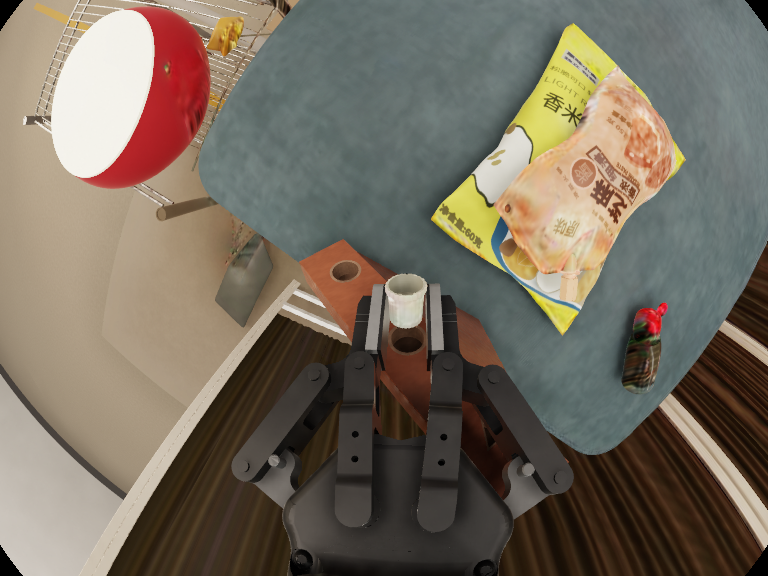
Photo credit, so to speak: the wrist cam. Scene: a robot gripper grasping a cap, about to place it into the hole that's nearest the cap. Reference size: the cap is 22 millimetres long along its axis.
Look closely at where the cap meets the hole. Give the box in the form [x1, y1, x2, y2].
[350, 270, 450, 370]
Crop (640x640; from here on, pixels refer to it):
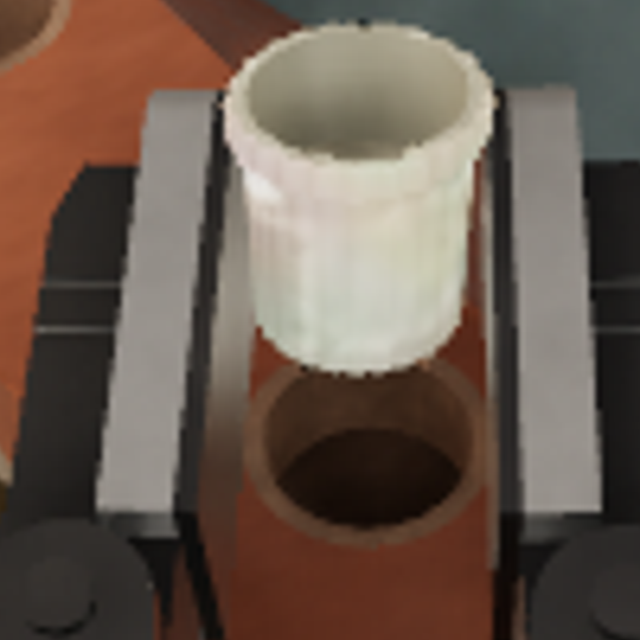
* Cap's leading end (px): [358, 317]
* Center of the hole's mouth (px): [367, 439]
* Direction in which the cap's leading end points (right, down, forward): [0.07, 0.82, 0.57]
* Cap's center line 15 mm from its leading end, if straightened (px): [350, 198]
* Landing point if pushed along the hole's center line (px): [366, 436]
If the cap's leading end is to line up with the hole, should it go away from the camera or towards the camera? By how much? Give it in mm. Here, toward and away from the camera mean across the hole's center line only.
0.3 mm towards
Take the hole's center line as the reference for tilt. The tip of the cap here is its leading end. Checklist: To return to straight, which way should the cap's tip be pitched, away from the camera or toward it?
The tip should be pitched 13° away from the camera.
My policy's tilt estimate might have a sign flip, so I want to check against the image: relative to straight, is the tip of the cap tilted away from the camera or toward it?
The tip is tilted toward the camera.
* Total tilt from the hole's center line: 13°
